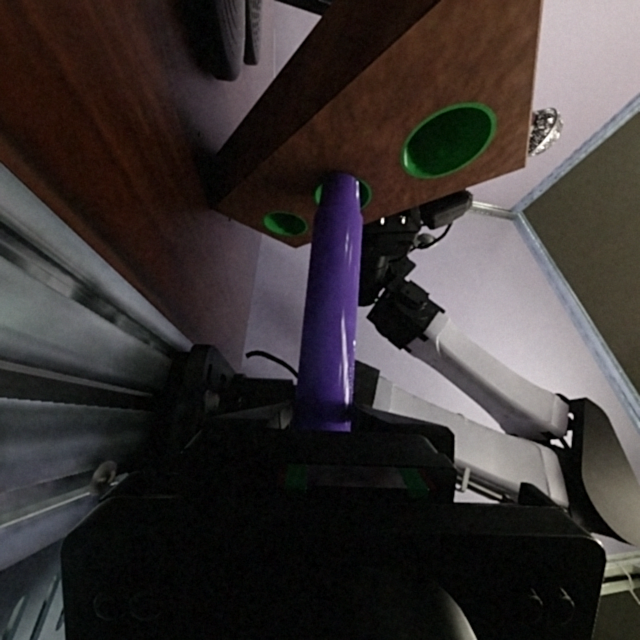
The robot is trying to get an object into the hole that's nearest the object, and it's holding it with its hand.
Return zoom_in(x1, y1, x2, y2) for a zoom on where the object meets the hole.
zoom_in(160, 90, 440, 370)
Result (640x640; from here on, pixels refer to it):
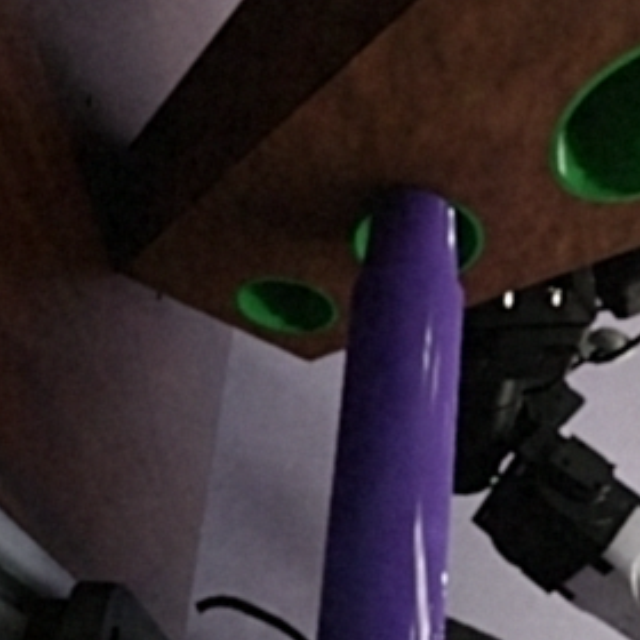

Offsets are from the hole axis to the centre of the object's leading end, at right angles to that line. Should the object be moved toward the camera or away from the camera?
away from the camera

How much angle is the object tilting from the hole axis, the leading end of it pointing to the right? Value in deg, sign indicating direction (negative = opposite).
1

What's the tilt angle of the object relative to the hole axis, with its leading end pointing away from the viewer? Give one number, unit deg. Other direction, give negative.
0

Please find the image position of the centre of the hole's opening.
[416, 245]

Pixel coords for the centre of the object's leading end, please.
[412, 220]

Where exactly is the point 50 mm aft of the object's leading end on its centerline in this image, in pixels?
[399, 390]

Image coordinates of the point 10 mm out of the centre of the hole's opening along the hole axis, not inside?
[414, 276]

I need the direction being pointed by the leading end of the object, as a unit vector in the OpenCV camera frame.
[0.08, -0.99, 0.07]

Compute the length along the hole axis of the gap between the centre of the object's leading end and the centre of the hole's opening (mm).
1 mm

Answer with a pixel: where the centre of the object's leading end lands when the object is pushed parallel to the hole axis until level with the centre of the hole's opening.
[412, 217]
